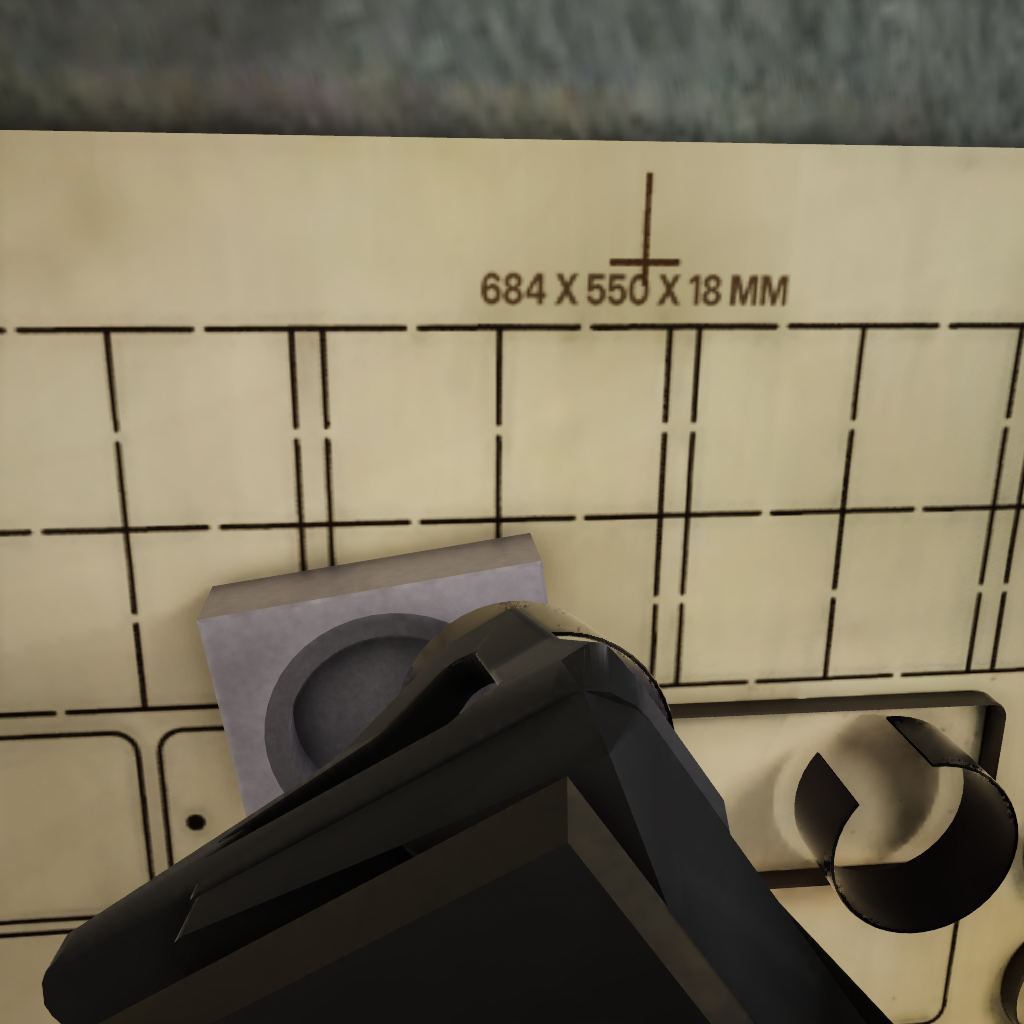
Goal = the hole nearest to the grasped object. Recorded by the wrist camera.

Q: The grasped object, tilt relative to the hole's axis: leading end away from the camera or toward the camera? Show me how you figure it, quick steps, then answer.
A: Leading end at (512, 716)
10 mm back along its center line: (528, 735)
If it were straight, that would be at (518, 744)
The difference has a component of 6.5 px toward the camera
At about 5.11 px/mm, that's 6.5 / 5.11 = 1.3 mm
Its back end leans asin(1.3 / 10) = 7° that way, so its leading end points away from the camera
So: Away
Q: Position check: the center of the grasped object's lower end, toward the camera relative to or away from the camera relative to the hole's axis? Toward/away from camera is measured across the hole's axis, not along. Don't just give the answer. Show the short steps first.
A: Leading end at (512, 716), hole at (394, 732)
Gap along the axis ≈ 37.6 mm
Pushed straight in, it lands at (492, 635)
Its miss has a component of 84.1 px toward the camera
Scale that way ≈ 4.12 px/mm
Offset = 84.1 / 4.12 = 20.4 mm
So: Toward
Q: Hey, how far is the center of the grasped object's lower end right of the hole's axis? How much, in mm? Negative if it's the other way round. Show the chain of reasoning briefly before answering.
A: Leading end at (512, 716), hole at (394, 732)
Gap along the axis ≈ 37.6 mm
Pushed straight in, it lands at (492, 635)
Its miss has a component of 107.8 px right
Scale that way ≈ 4.55 px/mm
Offset = 107.8 / 4.55 = 23.7 mm
So: 23.7
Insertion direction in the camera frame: [-0.11, -0.28, 0.95]
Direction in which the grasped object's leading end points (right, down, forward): [-0.29, -0.13, 0.95]
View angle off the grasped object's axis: 25°
